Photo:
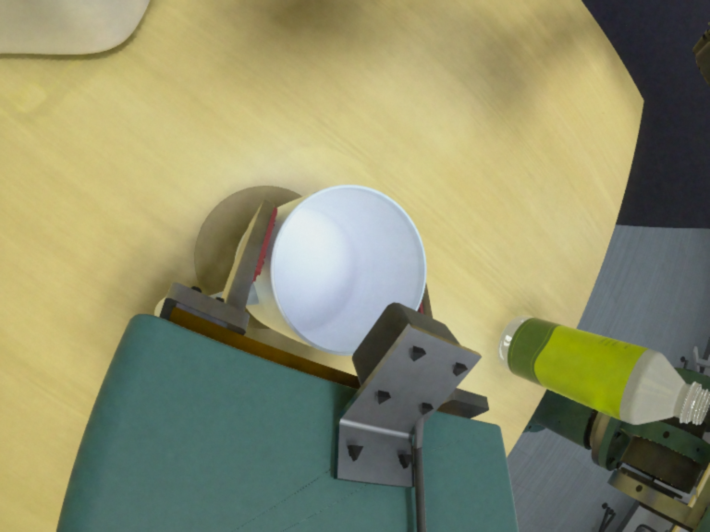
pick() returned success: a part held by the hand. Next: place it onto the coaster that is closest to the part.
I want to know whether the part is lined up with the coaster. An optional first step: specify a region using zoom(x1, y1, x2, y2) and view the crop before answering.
zoom(110, 80, 480, 450)
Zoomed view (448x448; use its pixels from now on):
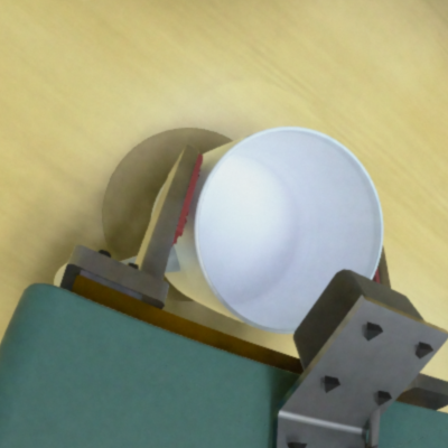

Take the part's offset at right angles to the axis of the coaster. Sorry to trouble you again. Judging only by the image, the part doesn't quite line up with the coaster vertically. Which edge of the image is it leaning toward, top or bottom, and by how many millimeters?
Bottom, 7.2 mm

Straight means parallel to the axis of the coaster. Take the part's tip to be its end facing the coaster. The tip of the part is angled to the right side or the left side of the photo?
It is angled to the left side.

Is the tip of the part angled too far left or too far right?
Too far left

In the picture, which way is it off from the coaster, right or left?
right

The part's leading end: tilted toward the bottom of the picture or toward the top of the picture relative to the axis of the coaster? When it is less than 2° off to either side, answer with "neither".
down

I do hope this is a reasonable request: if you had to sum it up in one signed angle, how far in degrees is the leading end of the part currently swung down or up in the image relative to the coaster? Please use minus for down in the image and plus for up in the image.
-6°
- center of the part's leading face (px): (226, 229)
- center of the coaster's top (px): (189, 215)
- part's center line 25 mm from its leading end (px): (240, 229)
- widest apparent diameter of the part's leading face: 153 px
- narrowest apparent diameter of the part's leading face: 146 px
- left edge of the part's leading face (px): (149, 232)
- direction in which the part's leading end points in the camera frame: [-0.43, 0.00, 0.90]
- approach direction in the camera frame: [-0.38, -0.10, 0.92]
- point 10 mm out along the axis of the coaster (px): (192, 217)

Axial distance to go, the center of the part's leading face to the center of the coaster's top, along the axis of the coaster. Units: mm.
Hard to tell when looking along the axis: probably 0 to 20 mm. A side view would settle it.
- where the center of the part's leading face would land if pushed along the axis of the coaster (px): (221, 226)
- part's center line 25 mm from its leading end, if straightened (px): (238, 234)
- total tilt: 7°
